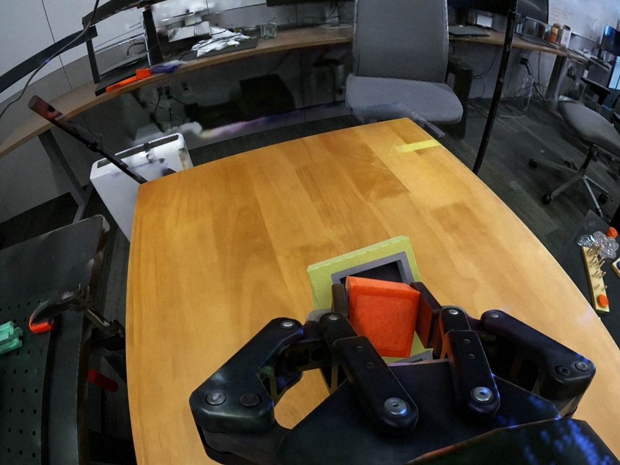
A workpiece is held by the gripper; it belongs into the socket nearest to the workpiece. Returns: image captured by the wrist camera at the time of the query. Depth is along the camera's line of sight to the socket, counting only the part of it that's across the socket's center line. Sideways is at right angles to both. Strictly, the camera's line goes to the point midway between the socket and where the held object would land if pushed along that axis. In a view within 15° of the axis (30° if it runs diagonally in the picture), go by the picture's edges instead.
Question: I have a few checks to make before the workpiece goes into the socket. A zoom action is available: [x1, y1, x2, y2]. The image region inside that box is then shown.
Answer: [280, 190, 460, 370]
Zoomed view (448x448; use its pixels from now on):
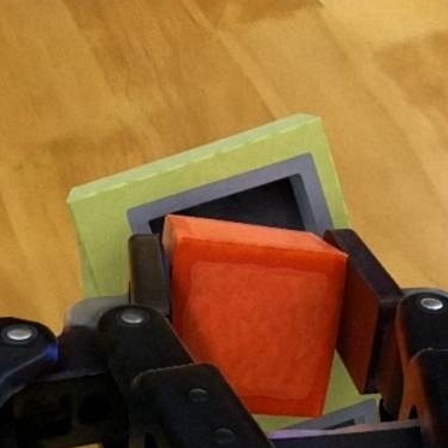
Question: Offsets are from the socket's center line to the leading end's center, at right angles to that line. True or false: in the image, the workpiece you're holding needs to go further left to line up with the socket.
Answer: False
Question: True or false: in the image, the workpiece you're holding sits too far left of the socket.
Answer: True
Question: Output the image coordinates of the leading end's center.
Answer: (229, 298)
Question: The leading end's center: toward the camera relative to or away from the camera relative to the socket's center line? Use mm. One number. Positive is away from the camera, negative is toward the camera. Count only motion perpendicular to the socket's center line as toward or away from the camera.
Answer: 0.1
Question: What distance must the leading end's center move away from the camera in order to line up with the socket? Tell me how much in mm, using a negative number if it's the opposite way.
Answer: -0.1
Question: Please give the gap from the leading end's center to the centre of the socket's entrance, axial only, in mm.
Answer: 11.1 mm
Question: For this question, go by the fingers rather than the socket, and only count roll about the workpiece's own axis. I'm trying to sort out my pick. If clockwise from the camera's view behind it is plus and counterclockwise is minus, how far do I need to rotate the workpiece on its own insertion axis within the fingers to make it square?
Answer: -6.7°
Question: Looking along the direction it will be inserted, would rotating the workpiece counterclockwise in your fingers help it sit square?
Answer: Yes
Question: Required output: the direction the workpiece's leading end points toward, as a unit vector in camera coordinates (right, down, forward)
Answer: [0.03, 0.00, 1.00]
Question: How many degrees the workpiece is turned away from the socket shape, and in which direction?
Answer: 25.4° clockwise
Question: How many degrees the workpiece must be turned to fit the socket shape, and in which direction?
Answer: 25.4° counterclockwise
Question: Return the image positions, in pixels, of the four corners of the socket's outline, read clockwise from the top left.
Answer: (146, 221), (300, 169), (341, 317), (193, 368)
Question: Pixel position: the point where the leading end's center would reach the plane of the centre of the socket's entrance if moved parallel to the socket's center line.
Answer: (223, 286)
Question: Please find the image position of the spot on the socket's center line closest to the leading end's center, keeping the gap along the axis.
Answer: (254, 283)
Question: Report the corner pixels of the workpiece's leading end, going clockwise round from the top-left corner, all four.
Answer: (165, 213), (313, 229), (287, 376), (143, 364)
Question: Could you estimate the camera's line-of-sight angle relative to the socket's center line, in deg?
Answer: 17.6 deg
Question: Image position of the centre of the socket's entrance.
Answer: (247, 271)
